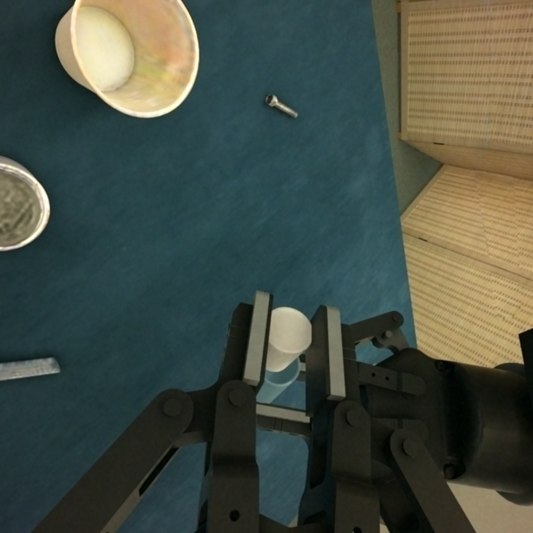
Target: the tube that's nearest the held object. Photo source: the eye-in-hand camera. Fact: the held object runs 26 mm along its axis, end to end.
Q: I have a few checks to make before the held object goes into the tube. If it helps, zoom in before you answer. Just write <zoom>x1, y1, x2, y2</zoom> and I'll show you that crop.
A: <zoom>190, 300, 300, 410</zoom>
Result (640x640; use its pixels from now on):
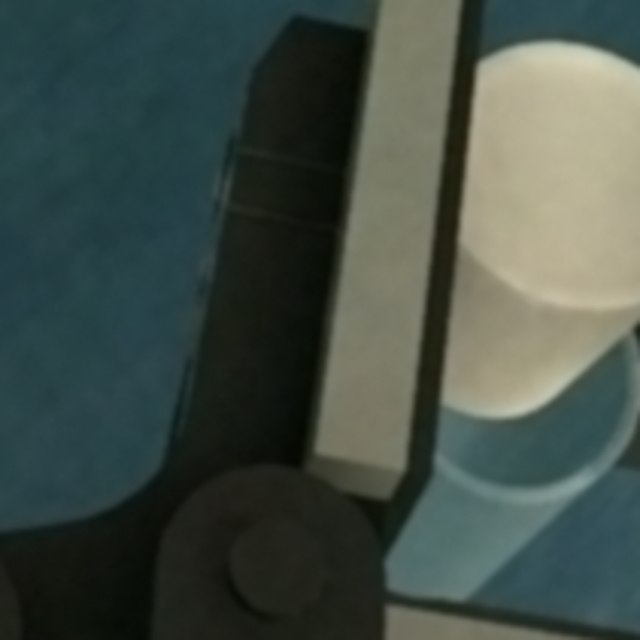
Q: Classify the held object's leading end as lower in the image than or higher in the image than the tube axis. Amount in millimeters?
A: 0 mm
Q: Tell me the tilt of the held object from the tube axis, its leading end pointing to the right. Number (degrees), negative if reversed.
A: -5.1
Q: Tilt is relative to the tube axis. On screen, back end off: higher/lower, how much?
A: Higher, 10.1°
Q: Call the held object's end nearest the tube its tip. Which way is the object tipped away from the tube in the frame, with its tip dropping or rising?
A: dropping
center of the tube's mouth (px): [520, 370]
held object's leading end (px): [483, 327]
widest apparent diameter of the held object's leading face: 199 px
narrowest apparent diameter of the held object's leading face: 175 px
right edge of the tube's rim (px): [630, 374]
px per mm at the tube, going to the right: 11.9
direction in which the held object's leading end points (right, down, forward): [-0.23, 0.60, 0.77]
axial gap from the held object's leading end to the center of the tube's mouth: 13 mm
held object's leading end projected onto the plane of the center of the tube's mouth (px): [458, 366]
